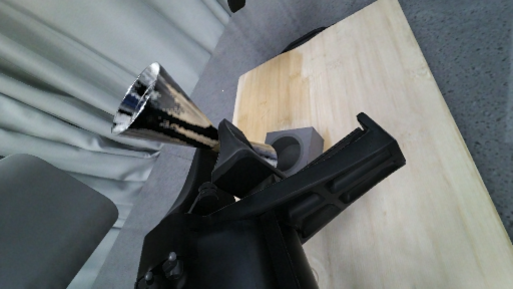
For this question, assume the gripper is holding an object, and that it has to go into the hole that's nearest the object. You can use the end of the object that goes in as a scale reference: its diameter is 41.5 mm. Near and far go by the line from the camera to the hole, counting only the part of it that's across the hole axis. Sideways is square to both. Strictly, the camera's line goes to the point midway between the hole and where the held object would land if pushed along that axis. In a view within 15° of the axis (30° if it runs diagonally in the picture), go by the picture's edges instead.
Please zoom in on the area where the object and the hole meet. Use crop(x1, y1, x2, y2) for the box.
crop(120, 40, 350, 270)
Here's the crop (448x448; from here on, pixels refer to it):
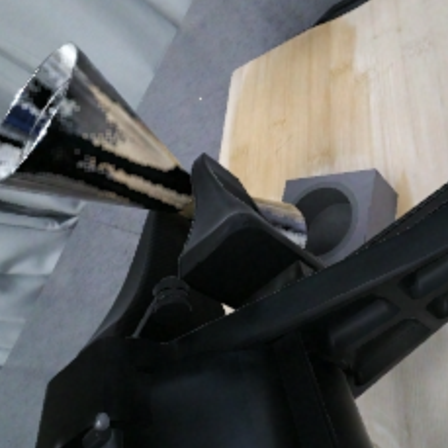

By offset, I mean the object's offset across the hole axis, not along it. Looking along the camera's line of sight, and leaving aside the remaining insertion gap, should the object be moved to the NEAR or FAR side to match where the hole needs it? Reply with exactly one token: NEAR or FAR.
FAR

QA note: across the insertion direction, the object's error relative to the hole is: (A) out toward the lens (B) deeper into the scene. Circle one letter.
A

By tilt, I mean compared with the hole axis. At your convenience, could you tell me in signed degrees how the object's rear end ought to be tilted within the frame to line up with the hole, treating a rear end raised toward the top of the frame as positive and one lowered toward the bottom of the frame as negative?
+1.7°

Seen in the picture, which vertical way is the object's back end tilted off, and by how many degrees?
Down, 1.7°
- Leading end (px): (269, 242)
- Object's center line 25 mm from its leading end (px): (234, 223)
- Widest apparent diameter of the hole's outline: 75 px
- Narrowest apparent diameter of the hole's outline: 58 px
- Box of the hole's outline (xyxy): [286, 187, 351, 256]
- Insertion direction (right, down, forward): [0.60, 0.42, 0.68]
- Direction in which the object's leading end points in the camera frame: [0.61, 0.39, 0.69]
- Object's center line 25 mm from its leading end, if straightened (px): (235, 222)
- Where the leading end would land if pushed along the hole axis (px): (313, 268)
